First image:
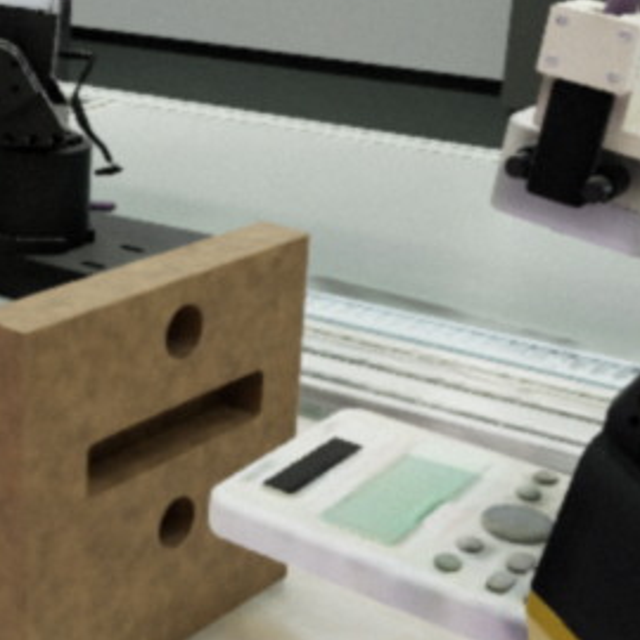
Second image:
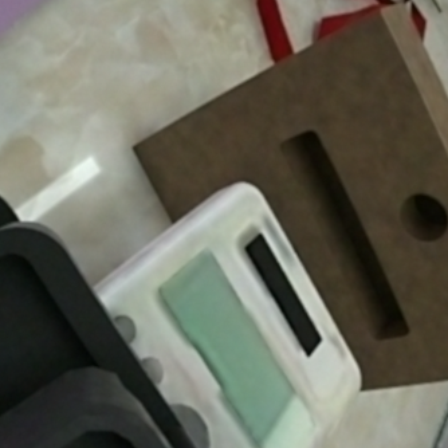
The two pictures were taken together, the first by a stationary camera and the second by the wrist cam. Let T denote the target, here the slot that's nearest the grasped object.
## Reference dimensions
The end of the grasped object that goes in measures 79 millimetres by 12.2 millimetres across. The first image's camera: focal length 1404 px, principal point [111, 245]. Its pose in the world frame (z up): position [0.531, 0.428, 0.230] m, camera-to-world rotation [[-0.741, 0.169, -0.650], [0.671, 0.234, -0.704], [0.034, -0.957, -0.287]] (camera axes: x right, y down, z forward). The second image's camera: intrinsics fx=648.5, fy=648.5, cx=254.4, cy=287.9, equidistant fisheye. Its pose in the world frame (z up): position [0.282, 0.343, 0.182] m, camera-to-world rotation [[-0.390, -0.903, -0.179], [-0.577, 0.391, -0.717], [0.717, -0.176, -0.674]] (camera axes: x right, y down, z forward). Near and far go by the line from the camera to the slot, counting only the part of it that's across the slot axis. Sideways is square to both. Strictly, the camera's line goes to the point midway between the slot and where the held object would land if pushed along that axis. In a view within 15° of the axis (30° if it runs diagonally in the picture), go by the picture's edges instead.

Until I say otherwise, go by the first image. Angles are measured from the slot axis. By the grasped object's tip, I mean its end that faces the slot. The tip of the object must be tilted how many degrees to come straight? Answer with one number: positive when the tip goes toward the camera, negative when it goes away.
-3.1°

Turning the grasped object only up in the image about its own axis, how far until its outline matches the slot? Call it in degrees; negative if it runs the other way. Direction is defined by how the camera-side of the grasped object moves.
0.5
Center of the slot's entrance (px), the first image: [180, 429]
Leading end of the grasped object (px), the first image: [277, 462]
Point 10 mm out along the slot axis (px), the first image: [205, 439]
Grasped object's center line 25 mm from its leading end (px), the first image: [352, 489]
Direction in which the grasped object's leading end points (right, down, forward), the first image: [-0.77, -0.21, 0.60]
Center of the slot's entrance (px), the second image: [347, 240]
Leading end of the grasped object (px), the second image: [300, 286]
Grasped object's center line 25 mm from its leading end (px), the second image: [260, 331]
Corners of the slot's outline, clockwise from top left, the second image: [277, 143], [314, 126], [412, 334], [374, 341]
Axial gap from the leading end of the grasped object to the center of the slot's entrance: 37 mm
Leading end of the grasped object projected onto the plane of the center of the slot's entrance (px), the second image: [351, 237]
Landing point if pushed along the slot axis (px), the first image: [179, 424]
